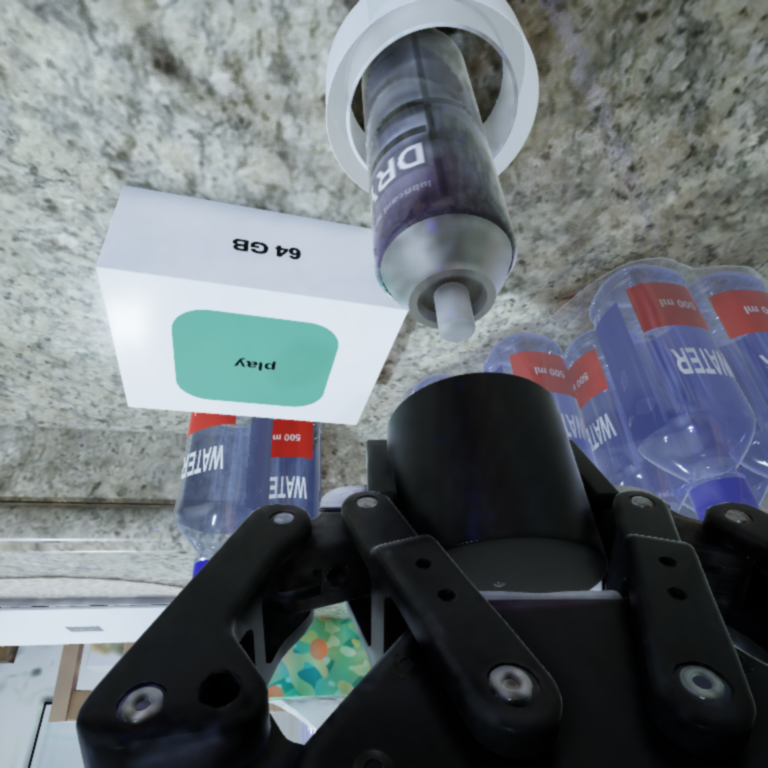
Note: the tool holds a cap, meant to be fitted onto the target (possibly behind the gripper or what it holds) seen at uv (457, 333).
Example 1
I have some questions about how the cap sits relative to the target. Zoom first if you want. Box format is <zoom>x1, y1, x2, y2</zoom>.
<zoom>330, 200, 700, 570</zoom>
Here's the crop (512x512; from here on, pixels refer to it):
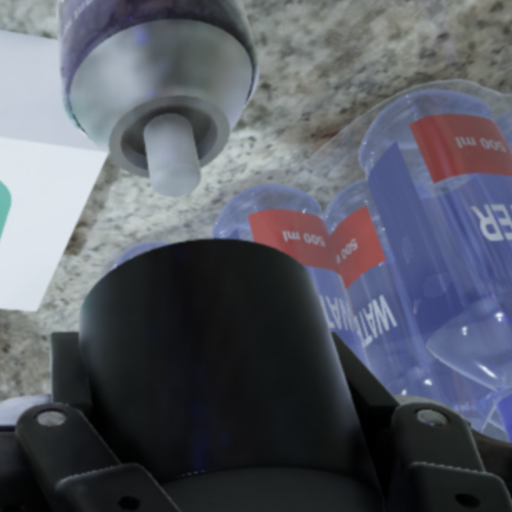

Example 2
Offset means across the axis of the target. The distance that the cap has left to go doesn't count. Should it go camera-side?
Yes.

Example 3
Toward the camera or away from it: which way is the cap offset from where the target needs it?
Away

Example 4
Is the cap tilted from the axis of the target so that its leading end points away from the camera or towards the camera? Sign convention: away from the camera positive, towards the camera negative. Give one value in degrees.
8

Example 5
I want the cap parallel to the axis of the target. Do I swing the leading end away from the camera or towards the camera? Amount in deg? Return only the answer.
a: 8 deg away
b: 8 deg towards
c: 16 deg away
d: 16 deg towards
b

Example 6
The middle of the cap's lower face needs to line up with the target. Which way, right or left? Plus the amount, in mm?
right, 0.9 mm

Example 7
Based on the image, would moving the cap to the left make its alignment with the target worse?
Yes

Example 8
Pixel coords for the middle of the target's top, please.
(176, 184)

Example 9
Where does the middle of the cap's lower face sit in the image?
(196, 317)

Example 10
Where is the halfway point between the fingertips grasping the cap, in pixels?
(187, 363)

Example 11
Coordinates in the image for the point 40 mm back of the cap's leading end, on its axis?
(228, 496)

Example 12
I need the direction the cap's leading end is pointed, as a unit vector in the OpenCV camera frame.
[-0.04, -0.75, 0.66]

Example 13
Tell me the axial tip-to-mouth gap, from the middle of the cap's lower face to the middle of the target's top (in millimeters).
33.2 mm

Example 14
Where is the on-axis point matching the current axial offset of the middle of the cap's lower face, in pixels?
(198, 306)

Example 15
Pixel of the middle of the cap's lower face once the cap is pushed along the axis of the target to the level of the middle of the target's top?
(175, 197)
